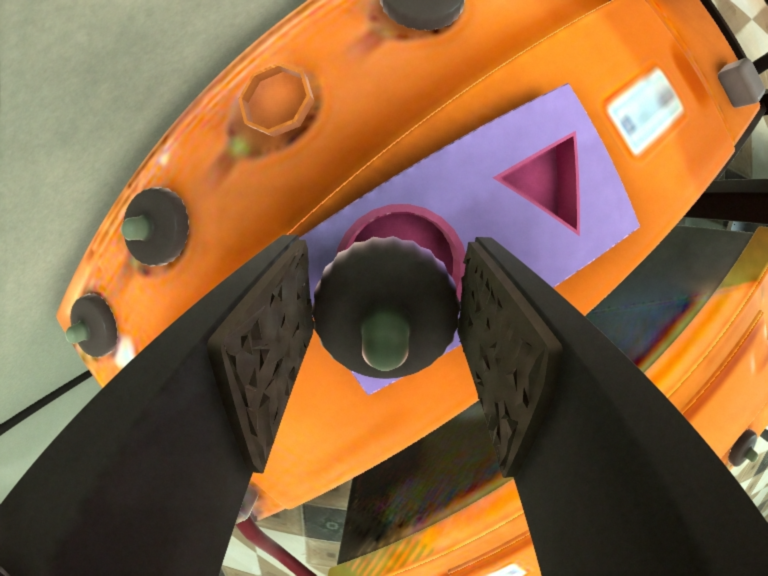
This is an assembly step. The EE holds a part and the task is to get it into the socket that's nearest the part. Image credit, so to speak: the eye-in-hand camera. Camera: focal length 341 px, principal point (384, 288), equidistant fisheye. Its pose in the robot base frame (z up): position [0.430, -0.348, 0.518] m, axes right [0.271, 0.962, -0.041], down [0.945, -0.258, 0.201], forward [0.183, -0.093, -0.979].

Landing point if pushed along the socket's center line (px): (388, 286)

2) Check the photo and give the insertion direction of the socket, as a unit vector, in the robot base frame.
[0.00, 0.00, -1.00]
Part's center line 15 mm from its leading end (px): (385, 333)

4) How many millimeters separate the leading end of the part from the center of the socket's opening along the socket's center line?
Unclear from nearly end-on: about 18 to 30 mm. A look from the side would help.
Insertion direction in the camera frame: [0.04, -0.20, 0.98]
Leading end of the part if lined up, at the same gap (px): (401, 285)

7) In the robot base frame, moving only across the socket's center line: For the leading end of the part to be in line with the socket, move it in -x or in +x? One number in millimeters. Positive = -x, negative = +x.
3
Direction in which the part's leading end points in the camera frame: [0.02, -0.39, 0.92]
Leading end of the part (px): (386, 303)
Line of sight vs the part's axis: 25.5°
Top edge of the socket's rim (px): (401, 211)

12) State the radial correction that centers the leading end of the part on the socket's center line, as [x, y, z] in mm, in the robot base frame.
[-3.4, 5.0, 0.0]

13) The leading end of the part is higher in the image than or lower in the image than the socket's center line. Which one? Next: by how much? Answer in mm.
5 mm lower

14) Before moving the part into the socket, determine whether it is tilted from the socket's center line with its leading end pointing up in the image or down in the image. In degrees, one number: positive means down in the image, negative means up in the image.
-11.3

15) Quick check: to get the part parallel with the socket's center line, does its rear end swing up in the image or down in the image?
Up
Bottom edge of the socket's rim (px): (400, 329)
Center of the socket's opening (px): (401, 271)
